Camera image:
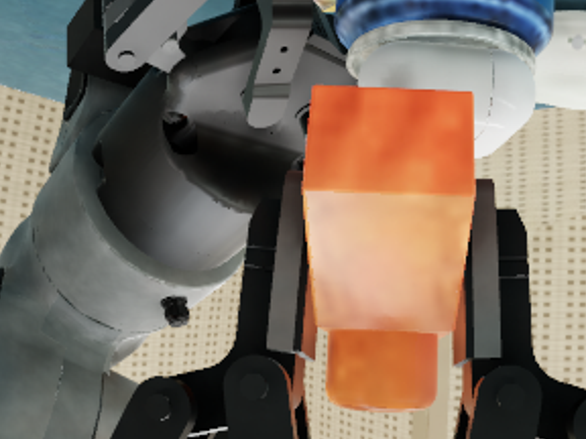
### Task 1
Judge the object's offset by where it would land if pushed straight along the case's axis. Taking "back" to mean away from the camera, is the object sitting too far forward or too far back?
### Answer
too far forward

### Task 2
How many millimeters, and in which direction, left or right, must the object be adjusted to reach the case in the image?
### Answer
11.5 mm, right

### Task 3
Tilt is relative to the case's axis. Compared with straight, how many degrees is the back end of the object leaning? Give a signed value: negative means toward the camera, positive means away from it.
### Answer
-8°

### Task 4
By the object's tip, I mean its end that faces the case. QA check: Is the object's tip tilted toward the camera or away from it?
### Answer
The tip is tilted 8° away from the camera.

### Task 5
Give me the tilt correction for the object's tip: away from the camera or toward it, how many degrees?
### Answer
Toward the camera, 8°

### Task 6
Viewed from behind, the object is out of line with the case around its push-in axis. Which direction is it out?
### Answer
Counterclockwise

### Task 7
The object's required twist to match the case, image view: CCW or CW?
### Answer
CW

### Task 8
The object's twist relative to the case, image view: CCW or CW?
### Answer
CCW
